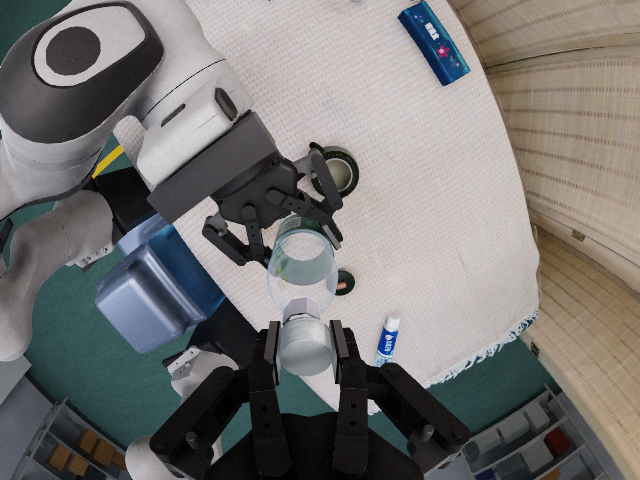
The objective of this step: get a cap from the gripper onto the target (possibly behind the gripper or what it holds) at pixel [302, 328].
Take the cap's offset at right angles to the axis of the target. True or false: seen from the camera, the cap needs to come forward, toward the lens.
True

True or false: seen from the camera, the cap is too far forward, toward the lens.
False

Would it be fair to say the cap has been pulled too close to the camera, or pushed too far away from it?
pushed

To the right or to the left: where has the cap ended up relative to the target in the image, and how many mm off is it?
To the right, 1.9 mm
